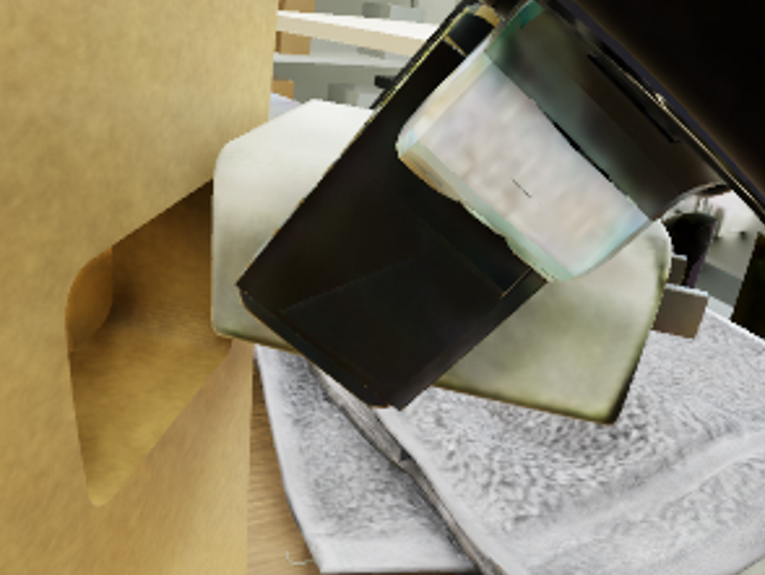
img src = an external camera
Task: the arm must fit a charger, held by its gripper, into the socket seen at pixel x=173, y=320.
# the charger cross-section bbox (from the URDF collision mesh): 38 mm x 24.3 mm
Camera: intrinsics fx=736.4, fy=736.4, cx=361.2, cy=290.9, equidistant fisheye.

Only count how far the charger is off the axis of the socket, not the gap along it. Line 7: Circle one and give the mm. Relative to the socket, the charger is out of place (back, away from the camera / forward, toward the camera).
Back, away from the camera, 20.8 mm
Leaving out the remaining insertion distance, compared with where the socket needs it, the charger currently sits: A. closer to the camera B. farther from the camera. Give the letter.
B
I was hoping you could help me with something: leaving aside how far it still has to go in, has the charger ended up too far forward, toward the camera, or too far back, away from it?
back
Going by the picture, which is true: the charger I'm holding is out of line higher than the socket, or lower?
higher
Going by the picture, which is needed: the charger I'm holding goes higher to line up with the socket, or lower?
lower
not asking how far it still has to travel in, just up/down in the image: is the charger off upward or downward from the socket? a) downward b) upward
b
